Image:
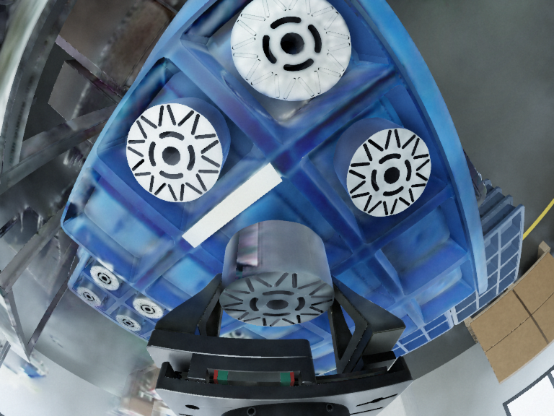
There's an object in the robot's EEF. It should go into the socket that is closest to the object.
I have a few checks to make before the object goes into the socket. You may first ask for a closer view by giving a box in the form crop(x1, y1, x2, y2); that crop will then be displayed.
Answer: crop(80, 30, 410, 360)
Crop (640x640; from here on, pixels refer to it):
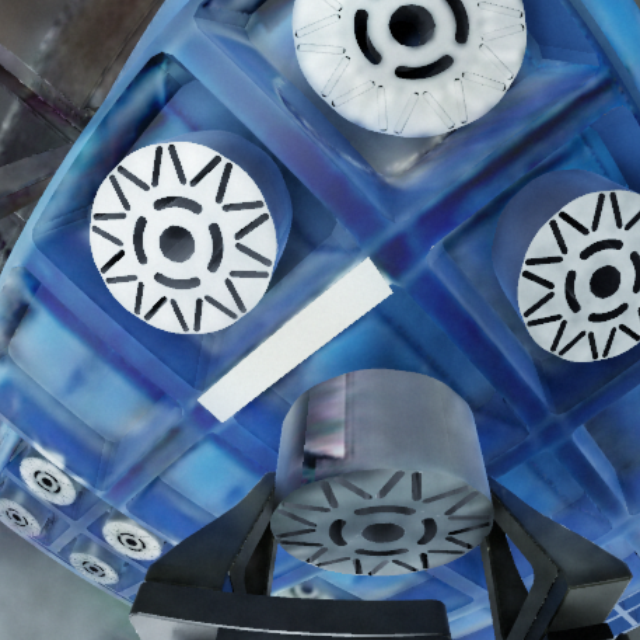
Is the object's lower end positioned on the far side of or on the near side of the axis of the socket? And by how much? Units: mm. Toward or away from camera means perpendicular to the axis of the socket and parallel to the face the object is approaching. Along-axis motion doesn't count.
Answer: 19.7 mm to the near side
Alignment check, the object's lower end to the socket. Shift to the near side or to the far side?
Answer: far side
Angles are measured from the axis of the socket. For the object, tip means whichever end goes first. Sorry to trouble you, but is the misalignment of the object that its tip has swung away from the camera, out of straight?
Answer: No
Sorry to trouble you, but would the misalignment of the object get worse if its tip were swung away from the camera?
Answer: No
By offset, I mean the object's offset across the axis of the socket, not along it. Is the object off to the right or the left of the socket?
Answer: It's off to the left.
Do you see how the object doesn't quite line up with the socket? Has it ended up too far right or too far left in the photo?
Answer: It's ended up too far left.
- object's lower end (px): (378, 440)
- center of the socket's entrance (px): (386, 428)
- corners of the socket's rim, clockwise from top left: (229, 417), (396, 279), (535, 433), (380, 525)
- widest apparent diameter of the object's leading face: 192 px
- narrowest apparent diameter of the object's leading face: 123 px
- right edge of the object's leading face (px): (474, 433)
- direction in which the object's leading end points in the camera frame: [-0.04, -0.63, 0.77]
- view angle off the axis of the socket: 41°
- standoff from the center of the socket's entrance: 29.5 mm
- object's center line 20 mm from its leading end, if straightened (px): (380, 477)
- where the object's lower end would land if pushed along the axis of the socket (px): (376, 394)
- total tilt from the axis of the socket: 8°
